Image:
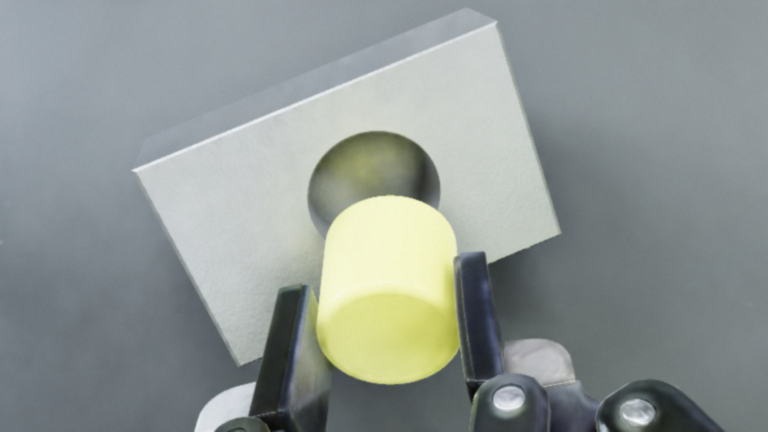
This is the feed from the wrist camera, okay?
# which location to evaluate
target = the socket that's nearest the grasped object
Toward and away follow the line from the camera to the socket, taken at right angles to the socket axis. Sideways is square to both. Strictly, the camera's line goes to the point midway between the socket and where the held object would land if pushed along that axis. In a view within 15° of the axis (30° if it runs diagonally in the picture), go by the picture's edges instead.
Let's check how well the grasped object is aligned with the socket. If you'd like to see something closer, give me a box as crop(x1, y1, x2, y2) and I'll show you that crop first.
crop(190, 20, 520, 350)
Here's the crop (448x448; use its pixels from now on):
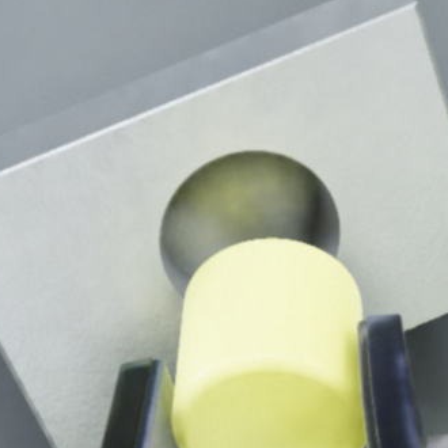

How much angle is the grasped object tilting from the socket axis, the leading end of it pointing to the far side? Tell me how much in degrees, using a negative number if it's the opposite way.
-11

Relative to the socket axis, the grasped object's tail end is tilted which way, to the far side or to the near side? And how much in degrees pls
Far side, 11°

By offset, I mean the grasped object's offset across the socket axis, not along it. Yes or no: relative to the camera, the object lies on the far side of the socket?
Yes

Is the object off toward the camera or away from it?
away

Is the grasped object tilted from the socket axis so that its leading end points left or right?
Right

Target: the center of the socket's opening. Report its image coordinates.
[250, 239]

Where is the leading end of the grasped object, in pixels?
[272, 309]

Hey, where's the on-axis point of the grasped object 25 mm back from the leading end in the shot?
[271, 413]

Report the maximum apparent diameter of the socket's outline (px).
183 px

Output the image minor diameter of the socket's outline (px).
169 px

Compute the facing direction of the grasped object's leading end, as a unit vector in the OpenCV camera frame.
[0.02, -0.61, 0.80]

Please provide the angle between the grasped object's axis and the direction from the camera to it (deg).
40°

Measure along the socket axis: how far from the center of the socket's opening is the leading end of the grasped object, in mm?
8.0 mm

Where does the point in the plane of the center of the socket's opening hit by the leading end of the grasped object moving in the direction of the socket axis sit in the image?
[265, 291]
